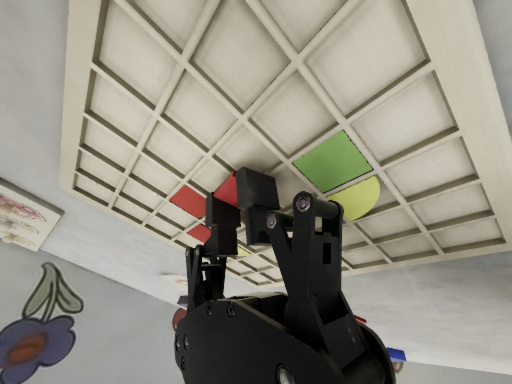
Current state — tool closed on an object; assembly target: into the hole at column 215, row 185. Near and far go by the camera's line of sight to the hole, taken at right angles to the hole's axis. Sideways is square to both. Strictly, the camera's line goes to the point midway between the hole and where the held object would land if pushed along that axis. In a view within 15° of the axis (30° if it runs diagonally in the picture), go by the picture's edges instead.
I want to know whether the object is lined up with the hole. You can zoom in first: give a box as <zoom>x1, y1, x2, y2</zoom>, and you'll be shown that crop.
<zoom>140, 80, 380, 320</zoom>
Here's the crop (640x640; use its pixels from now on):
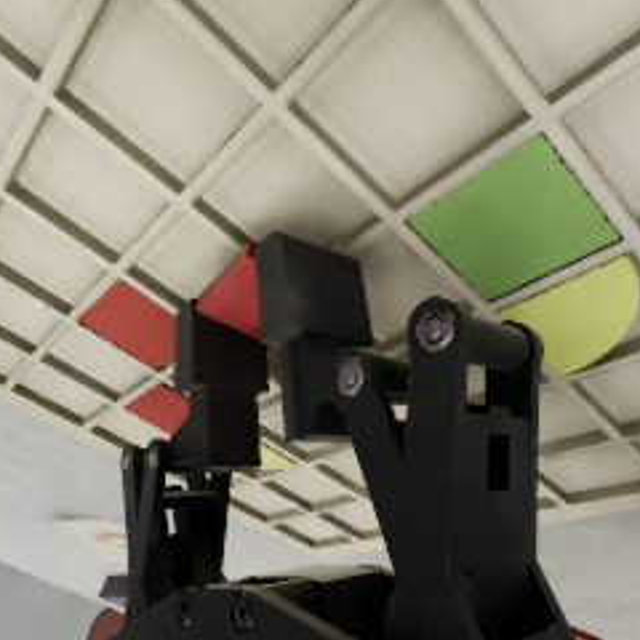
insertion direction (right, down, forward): [0.18, -0.70, 0.69]
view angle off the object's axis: 56.3°
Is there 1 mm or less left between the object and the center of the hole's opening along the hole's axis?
no
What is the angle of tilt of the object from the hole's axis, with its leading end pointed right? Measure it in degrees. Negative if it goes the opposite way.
-8.5
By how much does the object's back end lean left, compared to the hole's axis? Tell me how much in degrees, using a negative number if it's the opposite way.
-8.5
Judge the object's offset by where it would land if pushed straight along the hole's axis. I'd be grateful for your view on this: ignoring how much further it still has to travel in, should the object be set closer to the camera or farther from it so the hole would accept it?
farther
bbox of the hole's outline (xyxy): [124, 211, 282, 335]
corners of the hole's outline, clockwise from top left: (183, 211), (282, 289), (215, 335), (124, 273)
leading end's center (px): (275, 298)
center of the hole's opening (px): (201, 280)
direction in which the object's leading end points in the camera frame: [0.09, -0.82, 0.56]
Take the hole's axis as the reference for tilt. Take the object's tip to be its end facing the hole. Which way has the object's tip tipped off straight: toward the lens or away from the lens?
Toward the lens, by 7.6°.
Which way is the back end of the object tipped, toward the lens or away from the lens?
Away from the lens
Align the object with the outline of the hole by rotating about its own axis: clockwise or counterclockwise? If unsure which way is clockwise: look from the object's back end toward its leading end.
clockwise
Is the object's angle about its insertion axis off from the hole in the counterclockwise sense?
Yes.
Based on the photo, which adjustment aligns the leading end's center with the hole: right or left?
left
